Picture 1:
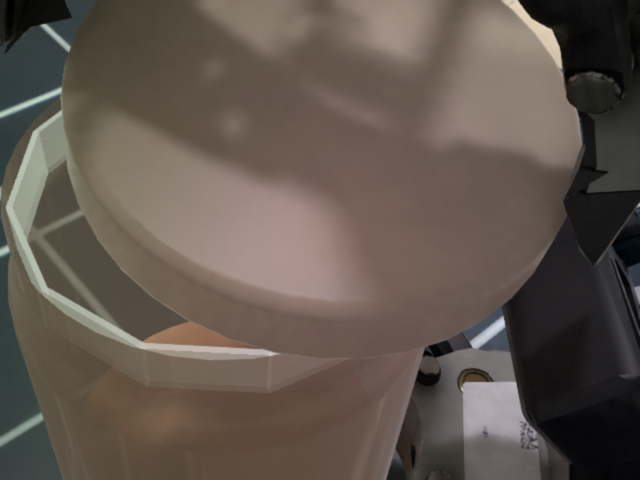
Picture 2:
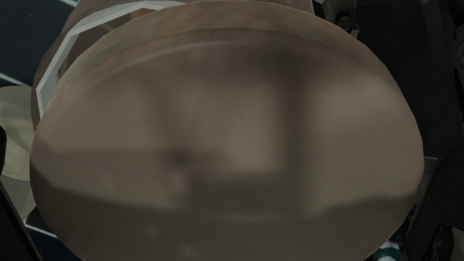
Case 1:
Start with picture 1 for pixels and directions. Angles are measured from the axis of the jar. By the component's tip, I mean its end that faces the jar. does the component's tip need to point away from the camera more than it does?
no

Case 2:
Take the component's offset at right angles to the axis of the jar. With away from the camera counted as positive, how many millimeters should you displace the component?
2.2 mm

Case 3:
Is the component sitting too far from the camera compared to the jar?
No

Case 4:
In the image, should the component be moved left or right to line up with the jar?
Left

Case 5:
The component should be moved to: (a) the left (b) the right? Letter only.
a

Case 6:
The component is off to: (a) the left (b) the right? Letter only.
b

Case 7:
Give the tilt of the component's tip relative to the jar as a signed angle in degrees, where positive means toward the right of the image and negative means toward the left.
-4°
